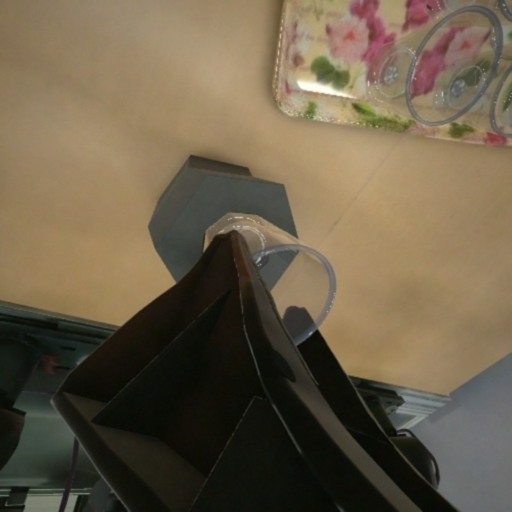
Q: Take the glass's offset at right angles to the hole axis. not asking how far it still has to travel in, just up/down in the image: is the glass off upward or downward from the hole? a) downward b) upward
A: b
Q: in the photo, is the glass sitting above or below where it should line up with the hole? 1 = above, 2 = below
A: 1
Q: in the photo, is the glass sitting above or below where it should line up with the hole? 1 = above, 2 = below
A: 1
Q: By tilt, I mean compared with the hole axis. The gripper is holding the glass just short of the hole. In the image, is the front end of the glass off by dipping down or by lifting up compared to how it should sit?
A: up
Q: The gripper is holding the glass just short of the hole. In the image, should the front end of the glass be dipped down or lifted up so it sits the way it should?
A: down
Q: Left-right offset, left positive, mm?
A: 4.3 mm
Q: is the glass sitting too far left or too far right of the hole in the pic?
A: too far left
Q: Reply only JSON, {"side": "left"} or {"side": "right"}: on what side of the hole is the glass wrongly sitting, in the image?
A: {"side": "left"}
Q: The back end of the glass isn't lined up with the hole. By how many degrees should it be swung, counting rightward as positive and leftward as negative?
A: +7°
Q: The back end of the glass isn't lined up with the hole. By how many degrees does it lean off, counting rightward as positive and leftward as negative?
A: -7°
